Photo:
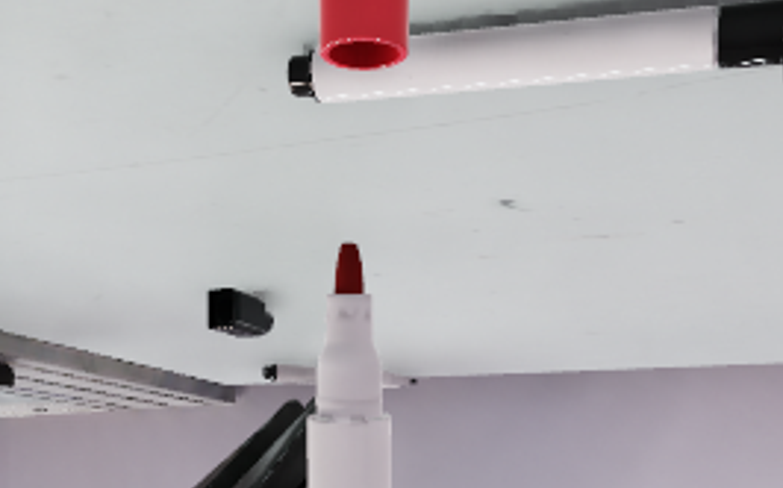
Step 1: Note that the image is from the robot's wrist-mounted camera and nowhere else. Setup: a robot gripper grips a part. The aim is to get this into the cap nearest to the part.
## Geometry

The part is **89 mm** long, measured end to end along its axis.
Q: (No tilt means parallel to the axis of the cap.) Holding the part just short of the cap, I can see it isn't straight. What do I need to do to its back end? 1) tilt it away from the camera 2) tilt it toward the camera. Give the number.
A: 2

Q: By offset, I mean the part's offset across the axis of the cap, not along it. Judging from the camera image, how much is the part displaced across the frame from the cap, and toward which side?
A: 1.5 mm toward the left
